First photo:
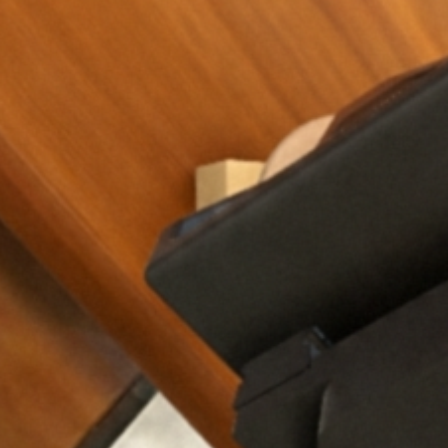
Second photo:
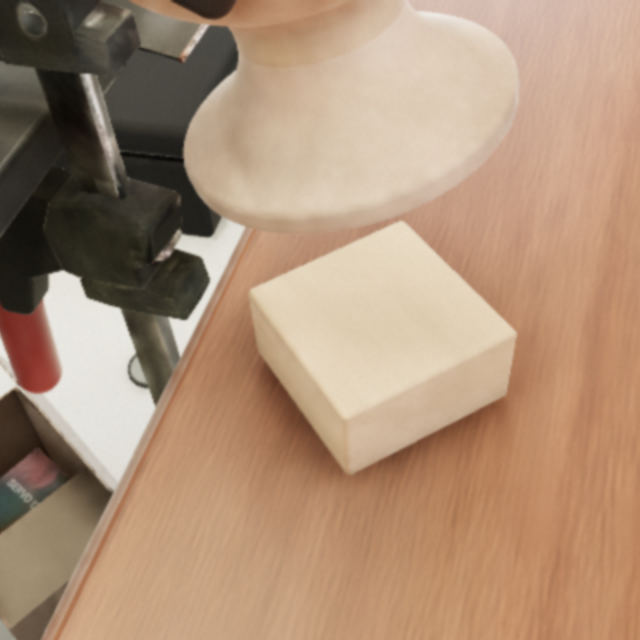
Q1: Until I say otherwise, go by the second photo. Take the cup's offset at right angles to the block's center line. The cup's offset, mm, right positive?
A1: -3.4 mm

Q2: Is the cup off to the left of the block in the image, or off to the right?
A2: It's off to the left.

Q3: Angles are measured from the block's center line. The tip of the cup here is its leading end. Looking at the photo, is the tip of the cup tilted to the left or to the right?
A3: To the right.

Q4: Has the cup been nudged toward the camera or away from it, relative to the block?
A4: Away from it

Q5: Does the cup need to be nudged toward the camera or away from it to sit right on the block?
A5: Toward it

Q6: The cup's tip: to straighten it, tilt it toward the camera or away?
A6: Away, by 3°.

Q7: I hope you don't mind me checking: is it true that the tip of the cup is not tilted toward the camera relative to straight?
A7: No
